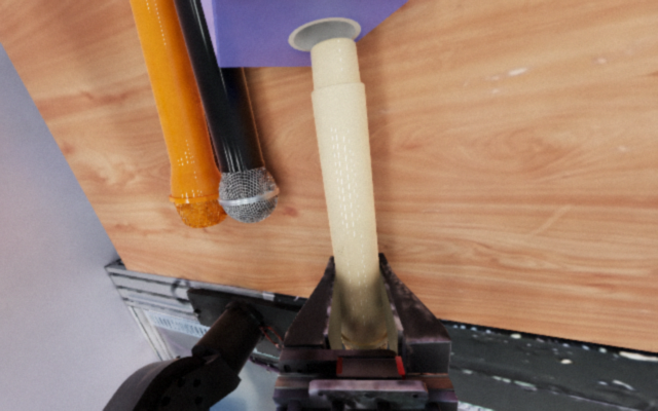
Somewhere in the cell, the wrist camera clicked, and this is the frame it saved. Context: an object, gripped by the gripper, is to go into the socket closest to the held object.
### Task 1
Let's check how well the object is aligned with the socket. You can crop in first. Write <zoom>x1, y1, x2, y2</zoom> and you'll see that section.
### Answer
<zoom>160, 0, 470, 310</zoom>
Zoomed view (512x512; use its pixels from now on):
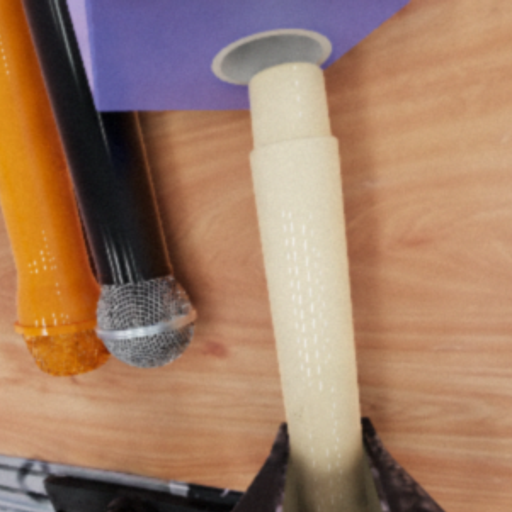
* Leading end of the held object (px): x=285, y=77
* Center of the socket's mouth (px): x=271, y=61
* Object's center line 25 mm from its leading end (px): x=294, y=160
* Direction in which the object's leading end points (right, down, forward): [-0.14, -0.93, -0.34]
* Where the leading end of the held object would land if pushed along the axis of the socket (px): x=283, y=67

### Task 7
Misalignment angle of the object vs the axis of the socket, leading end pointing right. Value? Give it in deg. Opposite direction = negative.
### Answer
0

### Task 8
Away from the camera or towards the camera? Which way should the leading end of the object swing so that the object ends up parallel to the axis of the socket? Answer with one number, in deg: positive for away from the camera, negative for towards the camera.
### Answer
0

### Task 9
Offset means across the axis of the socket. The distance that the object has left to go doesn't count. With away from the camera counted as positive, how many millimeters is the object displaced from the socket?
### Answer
6.2 mm

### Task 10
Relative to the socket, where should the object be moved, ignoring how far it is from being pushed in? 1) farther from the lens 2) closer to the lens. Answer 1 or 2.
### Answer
2
